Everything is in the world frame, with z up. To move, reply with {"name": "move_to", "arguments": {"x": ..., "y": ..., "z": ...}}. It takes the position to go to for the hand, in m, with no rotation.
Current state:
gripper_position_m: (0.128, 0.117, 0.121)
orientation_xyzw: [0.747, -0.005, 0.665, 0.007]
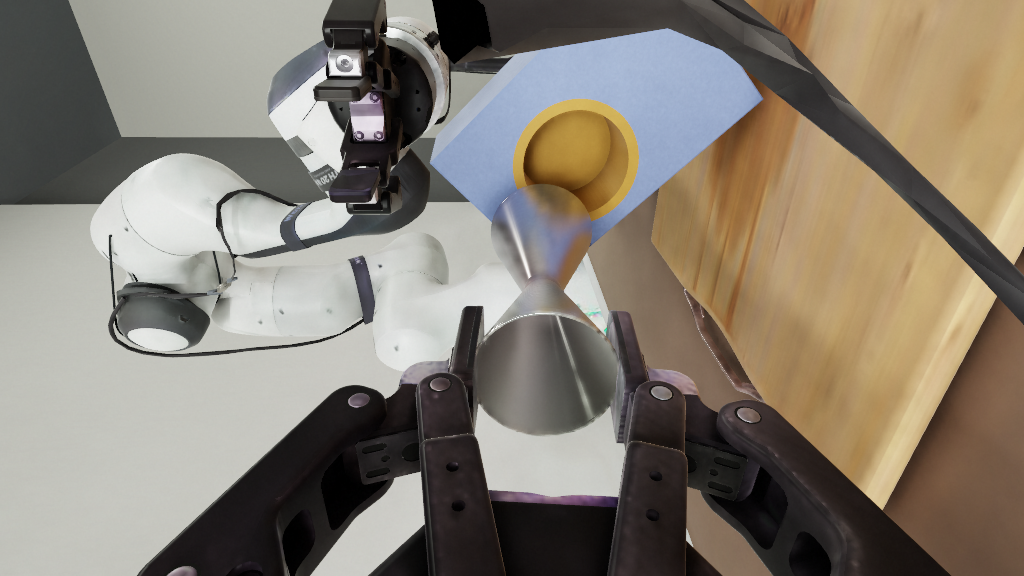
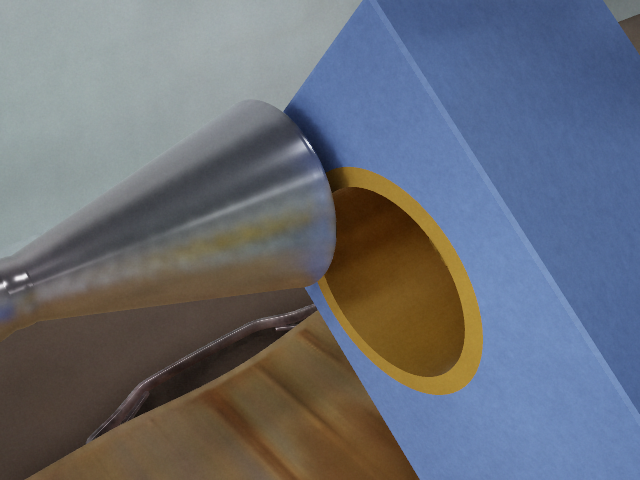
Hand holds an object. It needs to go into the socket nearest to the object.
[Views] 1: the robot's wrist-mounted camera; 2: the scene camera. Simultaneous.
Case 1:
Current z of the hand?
0.121 m
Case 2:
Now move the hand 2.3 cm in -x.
{"name": "move_to", "arguments": {"x": 0.105, "y": 0.117, "z": 0.121}}
